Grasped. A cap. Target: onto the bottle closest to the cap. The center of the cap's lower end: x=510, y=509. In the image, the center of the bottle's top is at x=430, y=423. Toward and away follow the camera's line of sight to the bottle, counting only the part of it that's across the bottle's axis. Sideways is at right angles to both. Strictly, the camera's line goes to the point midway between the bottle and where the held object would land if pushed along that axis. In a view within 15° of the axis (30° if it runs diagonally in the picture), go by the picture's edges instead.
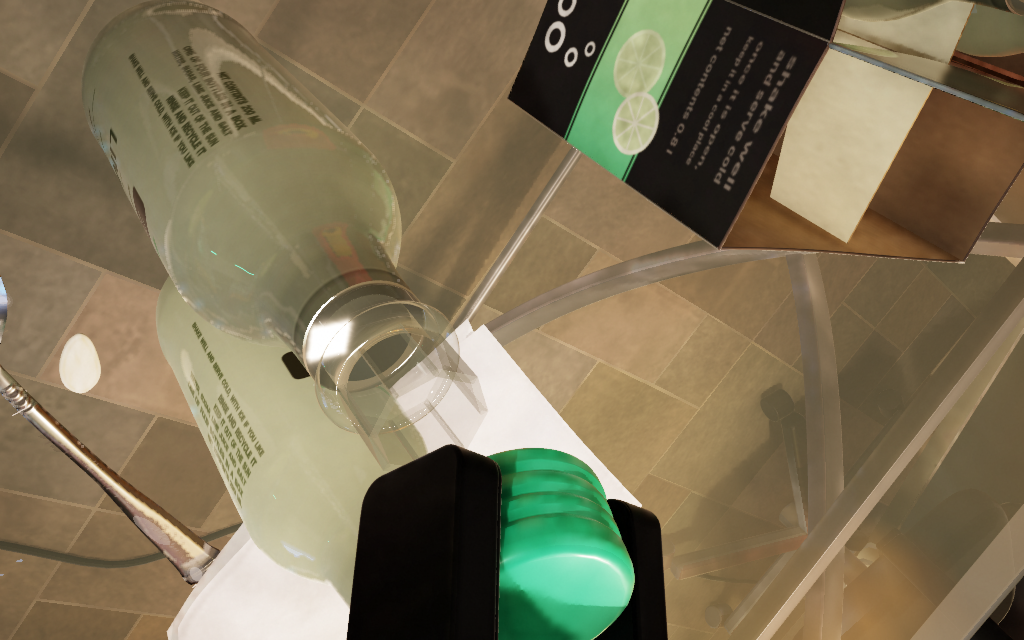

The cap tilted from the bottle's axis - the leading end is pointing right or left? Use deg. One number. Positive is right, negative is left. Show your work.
Leading end at x=510, y=509
10 mm back along its center line: x=528, y=567
If it were straight, that would be at x=548, y=558
The difference has a component of 21.7 px left
At about 7.67 px/mm, that's 21.7 / 7.67 = 2.8 mm
Its tail end leans asin(2.8 / 10) = 16° that way, so its leading end points right
Answer: +16

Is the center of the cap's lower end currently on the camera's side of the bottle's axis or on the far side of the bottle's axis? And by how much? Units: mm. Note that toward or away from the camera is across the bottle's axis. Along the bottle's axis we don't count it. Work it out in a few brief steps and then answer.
Leading end at x=510, y=509, bottle at x=430, y=423
Gap along the axis ≈ 22.8 mm
Pushed straight on, it lands at x=438, y=416
Its miss has a component of 1.5 px towards the camera
Scale that way ≈ 4.45 px/mm
Offset = 1.5 / 4.45 = 0.3 mm
Answer: Camera's side, 0.3 mm
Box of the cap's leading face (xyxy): [418, 443, 599, 569]
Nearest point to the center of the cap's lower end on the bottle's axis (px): x=502, y=518
